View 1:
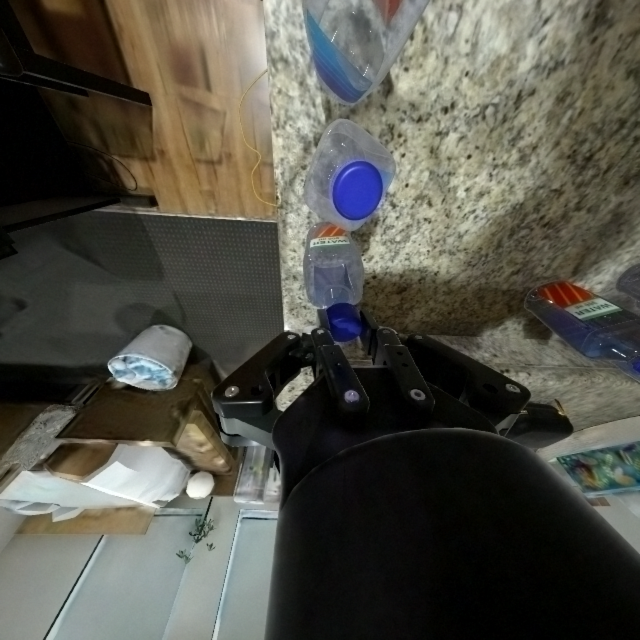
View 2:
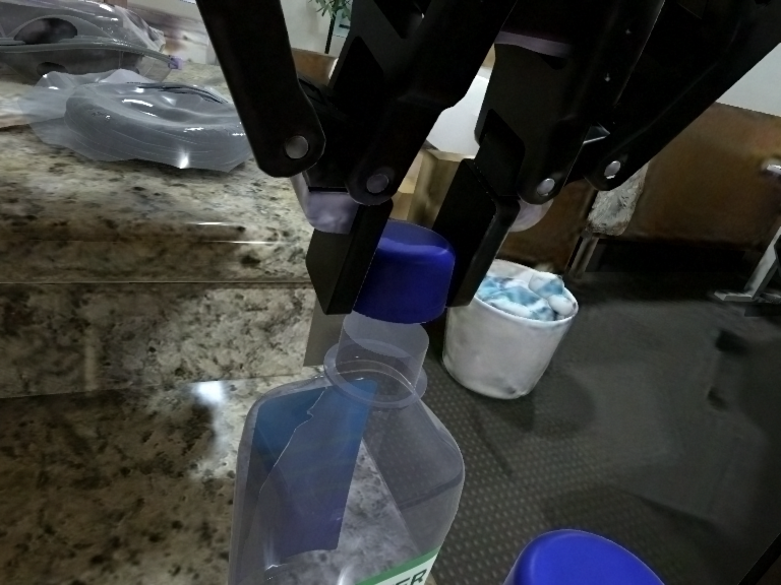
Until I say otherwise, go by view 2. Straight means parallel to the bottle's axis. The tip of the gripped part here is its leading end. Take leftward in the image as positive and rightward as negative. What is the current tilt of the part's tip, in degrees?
-3°
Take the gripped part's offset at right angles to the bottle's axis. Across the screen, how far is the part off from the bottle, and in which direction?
1.5 mm to the left
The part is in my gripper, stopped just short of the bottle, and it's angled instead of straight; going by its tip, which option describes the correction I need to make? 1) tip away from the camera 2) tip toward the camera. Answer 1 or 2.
1
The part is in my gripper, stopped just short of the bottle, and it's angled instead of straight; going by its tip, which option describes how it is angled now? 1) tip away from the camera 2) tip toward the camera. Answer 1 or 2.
2
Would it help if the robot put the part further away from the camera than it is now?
Yes
